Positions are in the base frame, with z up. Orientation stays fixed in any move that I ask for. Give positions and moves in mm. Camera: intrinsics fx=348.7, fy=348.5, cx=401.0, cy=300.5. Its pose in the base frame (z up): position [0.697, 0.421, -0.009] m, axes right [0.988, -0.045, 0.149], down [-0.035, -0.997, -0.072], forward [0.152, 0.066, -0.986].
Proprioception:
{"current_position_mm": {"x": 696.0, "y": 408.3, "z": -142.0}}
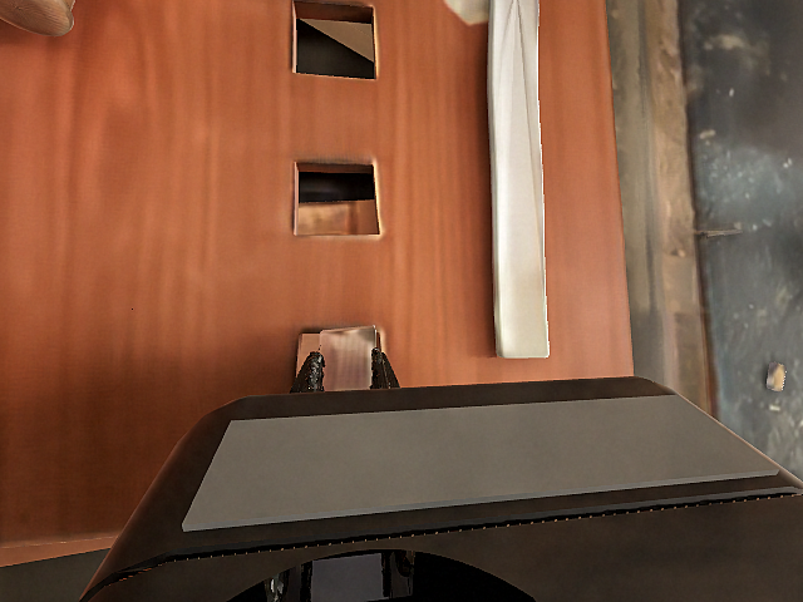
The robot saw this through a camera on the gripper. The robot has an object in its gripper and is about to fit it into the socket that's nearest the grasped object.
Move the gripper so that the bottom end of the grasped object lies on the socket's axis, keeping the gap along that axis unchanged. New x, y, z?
{"x": 692.6, "y": 407.0, "z": -142.0}
